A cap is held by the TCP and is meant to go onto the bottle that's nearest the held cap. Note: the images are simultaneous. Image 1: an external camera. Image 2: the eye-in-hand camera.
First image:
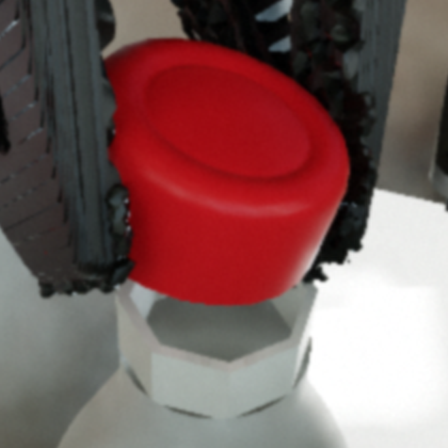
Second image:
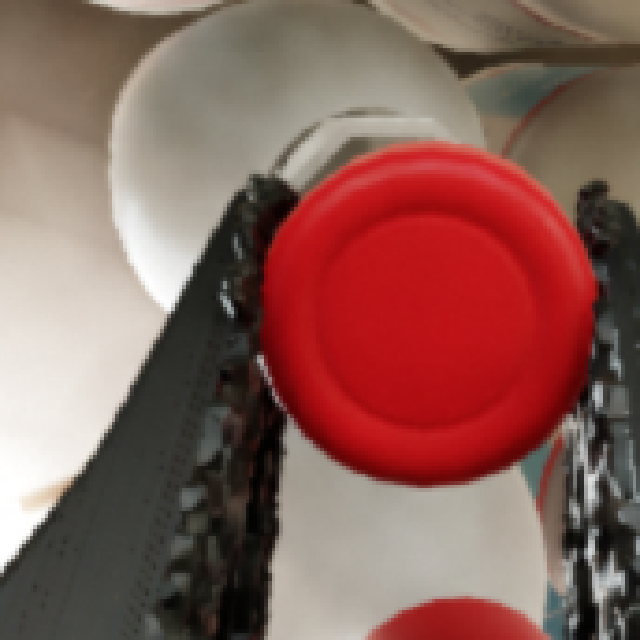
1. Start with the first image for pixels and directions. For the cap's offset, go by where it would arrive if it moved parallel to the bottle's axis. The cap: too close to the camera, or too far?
Too far

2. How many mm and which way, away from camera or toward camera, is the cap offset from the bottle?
3.5 mm away from the camera.

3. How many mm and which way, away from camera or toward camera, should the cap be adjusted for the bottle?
3.5 mm toward the camera.

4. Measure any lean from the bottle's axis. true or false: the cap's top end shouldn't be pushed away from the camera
true

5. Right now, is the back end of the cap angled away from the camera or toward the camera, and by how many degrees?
Away from the camera, 5 degrees

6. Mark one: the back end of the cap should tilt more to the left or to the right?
left

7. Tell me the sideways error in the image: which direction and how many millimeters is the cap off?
Left, 3.5 mm

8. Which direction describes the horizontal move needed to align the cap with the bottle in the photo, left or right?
Right

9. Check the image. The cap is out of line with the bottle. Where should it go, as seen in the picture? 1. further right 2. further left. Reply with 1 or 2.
1
